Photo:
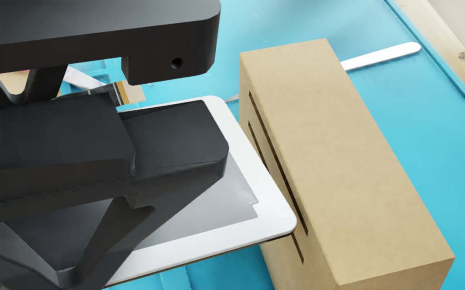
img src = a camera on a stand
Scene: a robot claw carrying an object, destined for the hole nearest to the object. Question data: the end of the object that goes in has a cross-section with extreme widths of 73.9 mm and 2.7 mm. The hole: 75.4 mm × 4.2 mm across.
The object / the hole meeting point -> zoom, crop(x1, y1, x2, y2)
crop(140, 0, 410, 270)
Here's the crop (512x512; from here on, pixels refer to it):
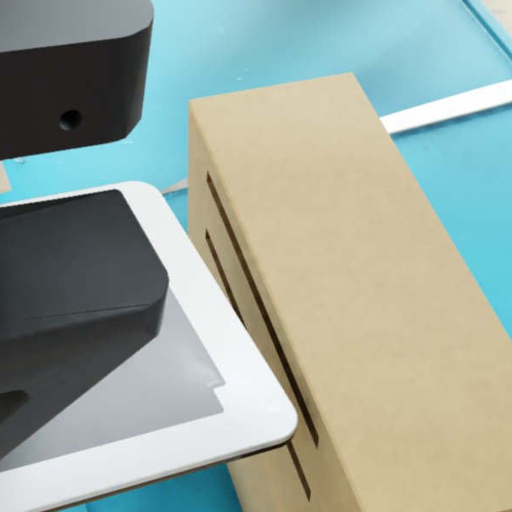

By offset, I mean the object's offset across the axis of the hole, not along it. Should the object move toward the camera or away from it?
away

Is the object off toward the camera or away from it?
toward

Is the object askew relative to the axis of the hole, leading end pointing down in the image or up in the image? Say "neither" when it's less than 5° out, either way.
neither

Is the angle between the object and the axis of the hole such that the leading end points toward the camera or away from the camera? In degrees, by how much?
Away, 12°

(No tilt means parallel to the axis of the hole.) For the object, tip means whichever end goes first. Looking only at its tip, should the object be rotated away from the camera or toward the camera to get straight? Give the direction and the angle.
Toward the camera, 12°

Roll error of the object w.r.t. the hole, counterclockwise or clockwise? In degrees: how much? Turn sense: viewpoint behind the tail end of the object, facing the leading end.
Counterclockwise, 1°
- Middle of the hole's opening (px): [256, 295]
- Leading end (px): [222, 295]
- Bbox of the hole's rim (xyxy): [206, 168, 319, 450]
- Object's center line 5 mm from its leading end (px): [199, 300]
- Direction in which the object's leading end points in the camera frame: [0.91, -0.20, 0.37]
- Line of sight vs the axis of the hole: 77°
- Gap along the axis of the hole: 8.1 mm
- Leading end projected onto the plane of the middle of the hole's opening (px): [261, 287]
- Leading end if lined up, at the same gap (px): [218, 303]
